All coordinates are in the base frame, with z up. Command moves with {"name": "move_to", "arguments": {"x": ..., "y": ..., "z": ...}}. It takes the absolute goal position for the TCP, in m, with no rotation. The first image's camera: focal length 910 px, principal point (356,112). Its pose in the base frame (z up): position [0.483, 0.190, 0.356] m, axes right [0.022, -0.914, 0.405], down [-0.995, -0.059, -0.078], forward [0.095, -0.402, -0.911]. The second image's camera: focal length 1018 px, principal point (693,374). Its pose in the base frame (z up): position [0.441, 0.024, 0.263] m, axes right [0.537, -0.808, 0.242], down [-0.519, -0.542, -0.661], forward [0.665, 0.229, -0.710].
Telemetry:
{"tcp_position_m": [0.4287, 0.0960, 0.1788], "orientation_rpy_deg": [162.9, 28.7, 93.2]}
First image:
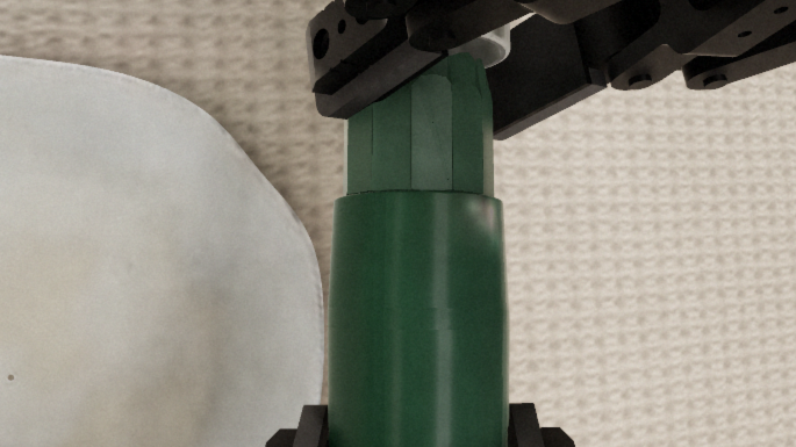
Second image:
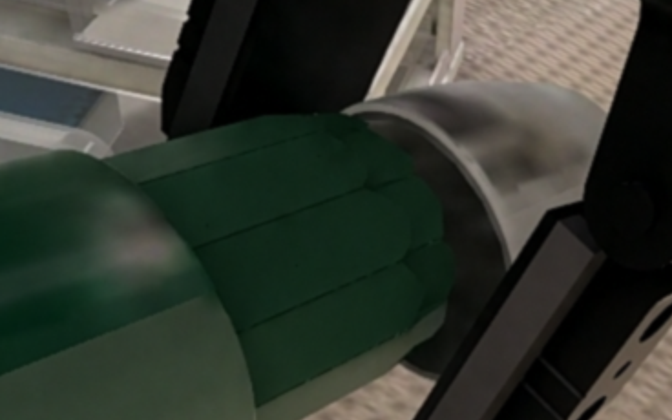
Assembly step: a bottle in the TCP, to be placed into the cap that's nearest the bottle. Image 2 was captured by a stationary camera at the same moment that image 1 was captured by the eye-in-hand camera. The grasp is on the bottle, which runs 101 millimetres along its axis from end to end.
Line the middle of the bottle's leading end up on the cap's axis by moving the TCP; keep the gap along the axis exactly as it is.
{"name": "move_to", "arguments": {"x": 0.4282, "y": 0.0925, "z": 0.1762}}

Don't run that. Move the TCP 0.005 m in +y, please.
{"name": "move_to", "arguments": {"x": 0.4287, "y": 0.1010, "z": 0.1788}}
